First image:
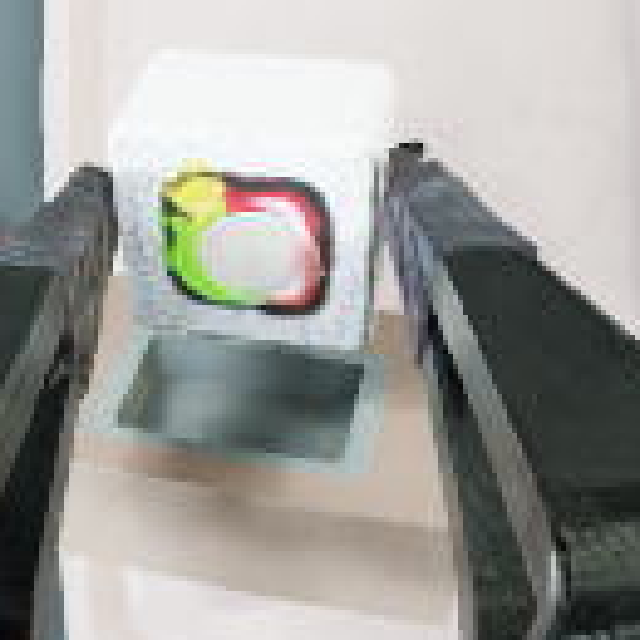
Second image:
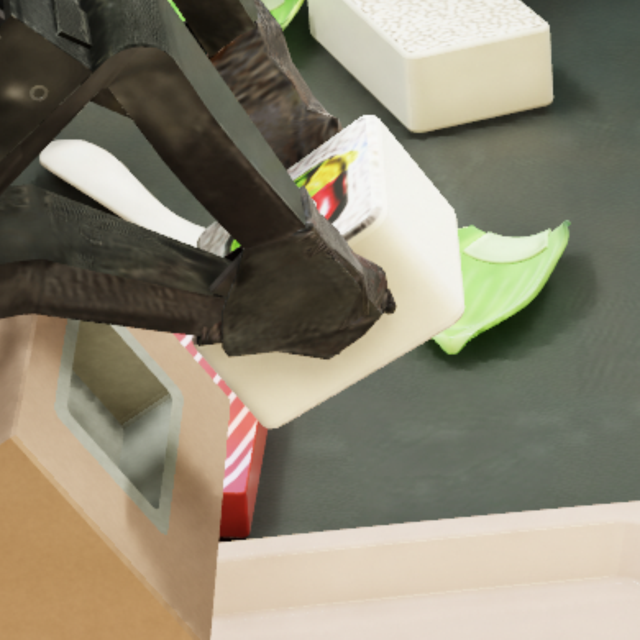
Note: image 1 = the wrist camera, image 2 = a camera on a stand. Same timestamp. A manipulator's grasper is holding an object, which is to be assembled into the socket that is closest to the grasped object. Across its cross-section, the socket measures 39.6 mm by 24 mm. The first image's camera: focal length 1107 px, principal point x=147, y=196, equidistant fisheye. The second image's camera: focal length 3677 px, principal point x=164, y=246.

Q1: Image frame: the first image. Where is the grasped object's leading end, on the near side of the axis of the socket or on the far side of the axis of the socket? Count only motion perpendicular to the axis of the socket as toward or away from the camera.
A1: Near side
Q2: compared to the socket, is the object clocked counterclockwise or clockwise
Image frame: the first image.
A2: counterclockwise
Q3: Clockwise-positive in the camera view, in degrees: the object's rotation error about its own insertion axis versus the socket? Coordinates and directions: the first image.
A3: -2°
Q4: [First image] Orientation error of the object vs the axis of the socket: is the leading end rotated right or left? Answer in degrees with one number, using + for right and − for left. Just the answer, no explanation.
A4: 0
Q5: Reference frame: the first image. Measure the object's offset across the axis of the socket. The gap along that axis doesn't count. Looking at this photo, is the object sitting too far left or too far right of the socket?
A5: It's sitting too far right.
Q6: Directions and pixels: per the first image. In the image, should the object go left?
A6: Yes
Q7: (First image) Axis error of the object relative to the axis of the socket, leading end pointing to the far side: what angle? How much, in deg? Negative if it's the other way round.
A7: -1
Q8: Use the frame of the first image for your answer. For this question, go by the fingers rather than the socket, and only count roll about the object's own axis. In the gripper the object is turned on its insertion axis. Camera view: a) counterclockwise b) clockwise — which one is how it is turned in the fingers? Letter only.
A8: b
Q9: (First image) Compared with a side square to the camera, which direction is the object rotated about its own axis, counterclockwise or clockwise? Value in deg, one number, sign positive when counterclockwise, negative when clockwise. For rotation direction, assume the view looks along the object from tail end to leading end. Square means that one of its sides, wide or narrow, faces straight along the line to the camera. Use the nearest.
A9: -11
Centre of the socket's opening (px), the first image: x=241, y=394
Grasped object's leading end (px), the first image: x=260, y=300
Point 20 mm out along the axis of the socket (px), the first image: x=239, y=309
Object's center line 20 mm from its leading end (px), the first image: x=259, y=197
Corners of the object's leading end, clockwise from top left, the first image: x=167, y=247, x=381, y=271, x=366, y=359, x=133, y=329
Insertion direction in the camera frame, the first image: [0.08, 0.81, 0.59]
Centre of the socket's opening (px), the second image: x=120, y=402
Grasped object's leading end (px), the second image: x=229, y=335
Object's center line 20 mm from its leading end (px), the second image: x=329, y=270
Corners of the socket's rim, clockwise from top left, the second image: x=84, y=294, x=172, y=395, x=159, y=514, x=65, y=408
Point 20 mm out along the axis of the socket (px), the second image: x=216, y=337
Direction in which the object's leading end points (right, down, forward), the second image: [-0.79, 0.52, 0.31]
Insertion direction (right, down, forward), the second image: [-0.78, 0.54, 0.32]
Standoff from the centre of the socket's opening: 0.023 m
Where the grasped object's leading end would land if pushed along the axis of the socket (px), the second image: x=117, y=410
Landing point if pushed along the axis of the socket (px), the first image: x=262, y=400
